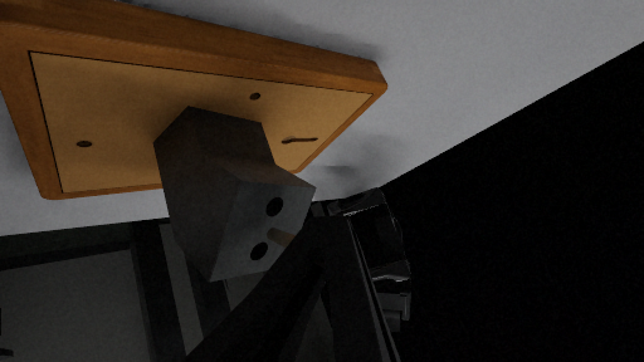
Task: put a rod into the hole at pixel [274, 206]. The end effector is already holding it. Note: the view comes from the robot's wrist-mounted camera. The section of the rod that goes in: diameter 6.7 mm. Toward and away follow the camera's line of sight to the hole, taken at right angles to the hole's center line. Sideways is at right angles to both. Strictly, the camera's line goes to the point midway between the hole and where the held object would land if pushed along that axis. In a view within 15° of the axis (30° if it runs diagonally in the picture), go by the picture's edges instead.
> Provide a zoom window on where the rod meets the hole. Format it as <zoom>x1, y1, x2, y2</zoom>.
<zoom>210, 160, 340, 290</zoom>
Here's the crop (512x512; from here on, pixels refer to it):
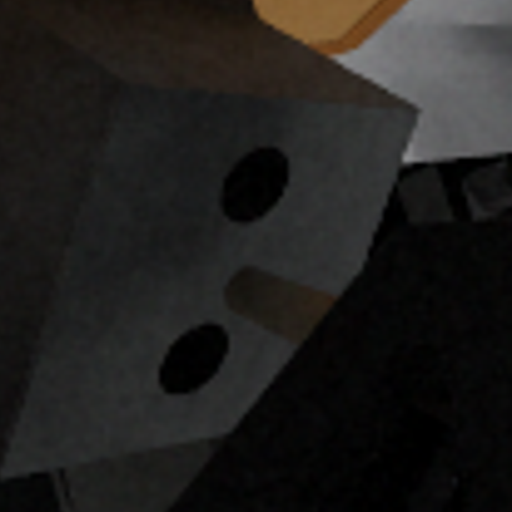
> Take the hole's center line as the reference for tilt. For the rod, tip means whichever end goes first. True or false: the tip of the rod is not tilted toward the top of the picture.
True
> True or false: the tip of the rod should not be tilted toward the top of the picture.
False
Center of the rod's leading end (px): [242, 289]
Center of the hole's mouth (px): [256, 185]
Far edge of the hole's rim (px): [277, 203]
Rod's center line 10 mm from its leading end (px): [310, 318]
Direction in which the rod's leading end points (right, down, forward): [-0.77, -0.18, 0.61]
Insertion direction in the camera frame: [-0.71, -0.38, 0.60]
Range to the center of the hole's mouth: 12.7 cm
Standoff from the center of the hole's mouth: 6.2 mm
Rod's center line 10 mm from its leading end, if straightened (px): [303, 338]
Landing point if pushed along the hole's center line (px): [206, 261]
